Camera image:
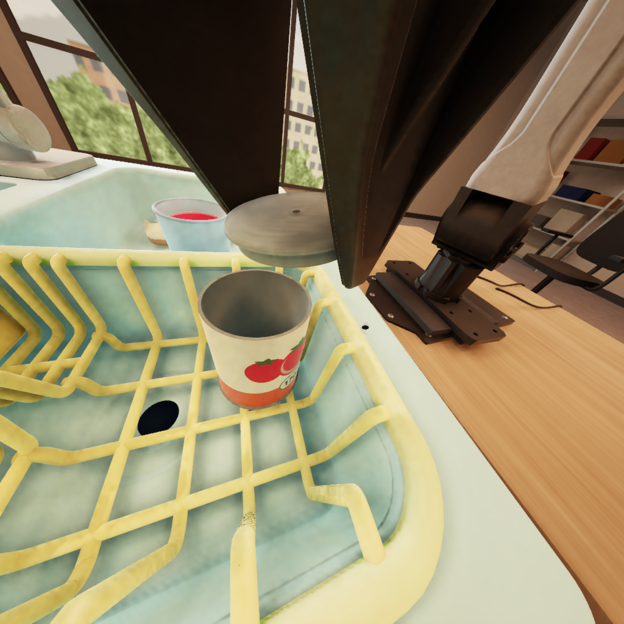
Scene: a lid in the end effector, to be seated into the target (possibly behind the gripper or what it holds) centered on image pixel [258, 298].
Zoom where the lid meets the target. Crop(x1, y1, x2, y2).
crop(130, 170, 410, 450)
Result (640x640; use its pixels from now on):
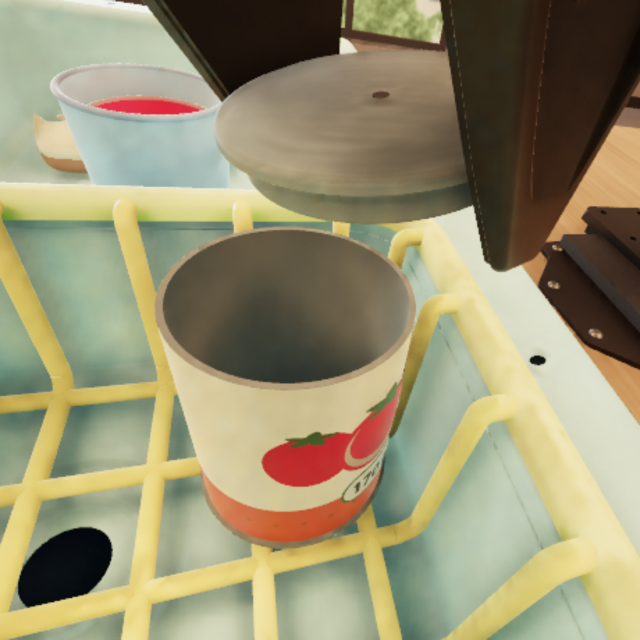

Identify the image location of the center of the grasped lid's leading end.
(386, 147)

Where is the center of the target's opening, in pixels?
(294, 293)

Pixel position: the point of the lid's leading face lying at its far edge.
(380, 97)

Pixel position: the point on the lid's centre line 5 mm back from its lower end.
(383, 113)

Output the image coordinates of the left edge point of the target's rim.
(167, 282)

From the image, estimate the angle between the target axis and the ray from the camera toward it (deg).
50.7

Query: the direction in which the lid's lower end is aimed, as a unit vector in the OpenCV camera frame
[0.03, 0.69, 0.73]

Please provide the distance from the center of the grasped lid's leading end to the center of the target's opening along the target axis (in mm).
26.8

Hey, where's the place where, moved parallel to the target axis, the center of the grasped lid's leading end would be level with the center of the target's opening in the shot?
(366, 286)

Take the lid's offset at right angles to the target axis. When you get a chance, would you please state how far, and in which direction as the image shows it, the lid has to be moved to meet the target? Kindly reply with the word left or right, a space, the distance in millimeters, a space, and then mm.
left 13.0 mm

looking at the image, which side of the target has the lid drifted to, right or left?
right

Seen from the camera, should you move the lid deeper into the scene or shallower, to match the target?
Shallower

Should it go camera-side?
Yes.

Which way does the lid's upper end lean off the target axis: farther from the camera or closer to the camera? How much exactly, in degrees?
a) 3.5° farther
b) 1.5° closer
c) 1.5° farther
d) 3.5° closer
d

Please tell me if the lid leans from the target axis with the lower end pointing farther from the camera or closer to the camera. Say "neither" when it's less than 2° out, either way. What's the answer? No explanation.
Farther

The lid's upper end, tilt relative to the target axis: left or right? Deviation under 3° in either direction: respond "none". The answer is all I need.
Left

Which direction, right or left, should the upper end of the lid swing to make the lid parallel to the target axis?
Right

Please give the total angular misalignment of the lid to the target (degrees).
13.0
